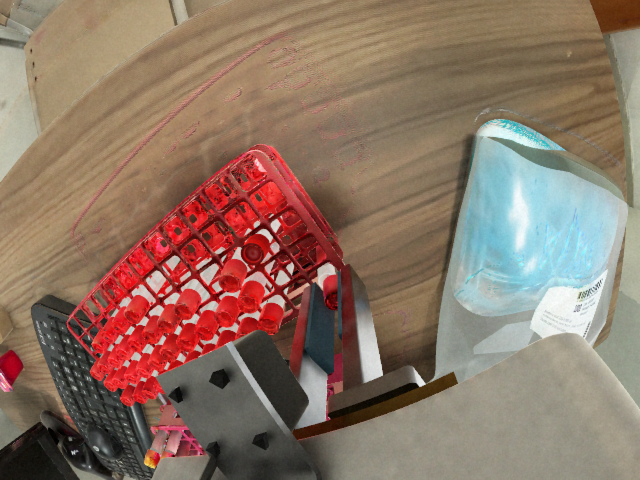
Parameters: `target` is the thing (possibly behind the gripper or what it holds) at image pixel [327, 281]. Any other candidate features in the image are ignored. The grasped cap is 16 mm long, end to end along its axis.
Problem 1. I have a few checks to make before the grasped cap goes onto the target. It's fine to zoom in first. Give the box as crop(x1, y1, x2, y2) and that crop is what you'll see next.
crop(290, 250, 390, 350)
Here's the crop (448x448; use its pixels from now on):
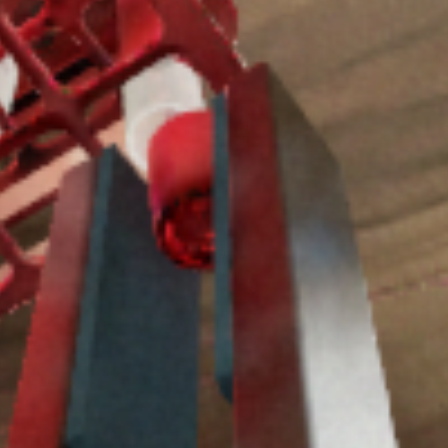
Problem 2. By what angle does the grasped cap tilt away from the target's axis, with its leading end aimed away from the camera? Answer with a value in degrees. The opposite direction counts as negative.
-11
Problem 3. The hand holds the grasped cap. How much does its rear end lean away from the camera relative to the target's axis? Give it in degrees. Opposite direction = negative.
11
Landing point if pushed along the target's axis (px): [200, 143]
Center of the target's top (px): [167, 140]
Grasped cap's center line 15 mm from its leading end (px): [210, 227]
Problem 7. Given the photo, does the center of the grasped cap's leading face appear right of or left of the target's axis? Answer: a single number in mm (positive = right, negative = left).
4.2
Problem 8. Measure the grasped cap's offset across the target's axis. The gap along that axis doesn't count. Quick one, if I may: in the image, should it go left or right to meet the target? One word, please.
left
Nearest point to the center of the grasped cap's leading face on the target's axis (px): [168, 148]
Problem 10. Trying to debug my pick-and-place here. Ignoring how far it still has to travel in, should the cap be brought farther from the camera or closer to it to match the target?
Closer
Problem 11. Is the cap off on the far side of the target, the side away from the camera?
Yes
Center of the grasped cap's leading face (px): [201, 150]
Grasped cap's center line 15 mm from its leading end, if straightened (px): [211, 207]
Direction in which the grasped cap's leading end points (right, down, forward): [-0.03, -0.51, 0.86]
